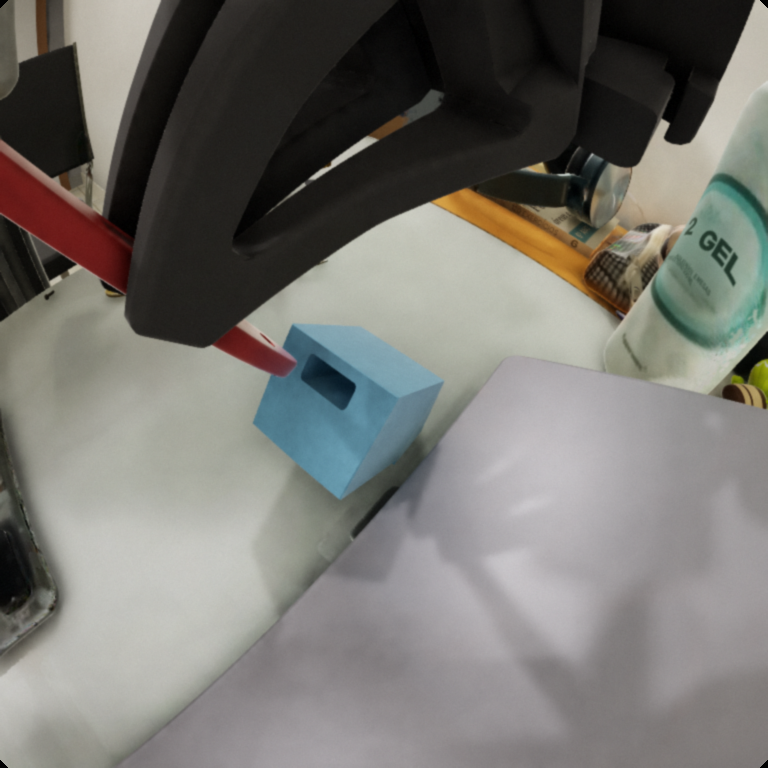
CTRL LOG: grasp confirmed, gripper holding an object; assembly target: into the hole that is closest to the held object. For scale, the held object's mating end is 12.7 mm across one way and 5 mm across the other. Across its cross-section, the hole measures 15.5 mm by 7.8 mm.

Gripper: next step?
Swing the object's tail end 18° toward the bottom of the picture and 16° away from the viewer, pivoting on its leading end. Turn it 7° anticlockwise, as seen from its tail end. Shift the object 4.8 mm toward the bottom of the picture and 6.4 mm toward the viewer. Then guide it straight in.
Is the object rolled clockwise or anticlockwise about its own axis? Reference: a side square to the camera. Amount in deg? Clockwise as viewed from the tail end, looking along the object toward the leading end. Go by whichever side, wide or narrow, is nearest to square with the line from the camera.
clockwise, 13°
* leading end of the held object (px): [289, 367]
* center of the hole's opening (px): [327, 381]
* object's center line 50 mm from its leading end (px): [133, 268]
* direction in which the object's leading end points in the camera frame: [0.21, 0.23, 0.95]
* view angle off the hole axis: 35°
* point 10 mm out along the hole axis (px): [302, 386]
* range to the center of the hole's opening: 9.1 cm
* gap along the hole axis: 5.7 mm
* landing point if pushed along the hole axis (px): [303, 365]
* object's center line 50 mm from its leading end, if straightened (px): [85, 393]
